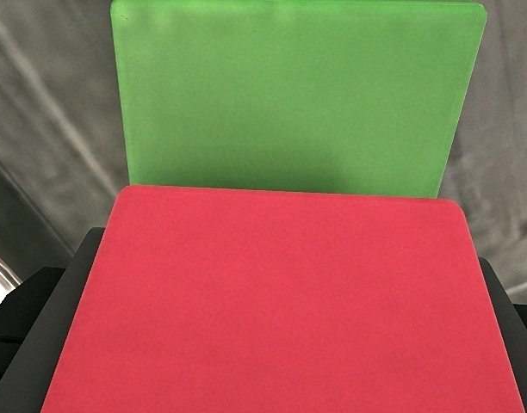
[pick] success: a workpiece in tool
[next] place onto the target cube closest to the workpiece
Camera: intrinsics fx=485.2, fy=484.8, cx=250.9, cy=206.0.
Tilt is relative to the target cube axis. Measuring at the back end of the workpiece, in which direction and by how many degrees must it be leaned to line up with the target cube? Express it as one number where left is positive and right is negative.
-13°
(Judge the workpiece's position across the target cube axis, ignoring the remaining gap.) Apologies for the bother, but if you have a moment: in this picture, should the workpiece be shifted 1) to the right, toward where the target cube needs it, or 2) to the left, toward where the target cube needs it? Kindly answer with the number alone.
1
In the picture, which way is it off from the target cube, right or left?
left
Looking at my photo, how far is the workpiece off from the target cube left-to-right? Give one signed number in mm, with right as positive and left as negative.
-5.7 mm
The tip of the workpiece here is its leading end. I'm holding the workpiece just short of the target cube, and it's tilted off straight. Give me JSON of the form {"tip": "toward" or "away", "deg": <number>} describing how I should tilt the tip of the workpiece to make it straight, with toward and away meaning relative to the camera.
{"tip": "away", "deg": 12}
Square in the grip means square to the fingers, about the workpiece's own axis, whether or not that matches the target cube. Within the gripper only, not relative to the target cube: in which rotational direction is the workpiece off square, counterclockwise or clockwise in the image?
Counterclockwise
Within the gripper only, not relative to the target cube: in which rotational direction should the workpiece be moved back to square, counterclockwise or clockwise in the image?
Clockwise
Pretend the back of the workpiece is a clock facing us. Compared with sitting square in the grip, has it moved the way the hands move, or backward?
It has moved backward, 2°.
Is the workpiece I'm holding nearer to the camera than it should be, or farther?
It's farther than it should be.
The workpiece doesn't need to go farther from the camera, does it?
No, it doesn't.
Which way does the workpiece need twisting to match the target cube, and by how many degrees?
Clockwise, 2°
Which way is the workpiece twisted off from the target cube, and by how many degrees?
Counterclockwise, 2°
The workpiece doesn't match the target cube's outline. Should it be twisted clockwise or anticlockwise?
clockwise
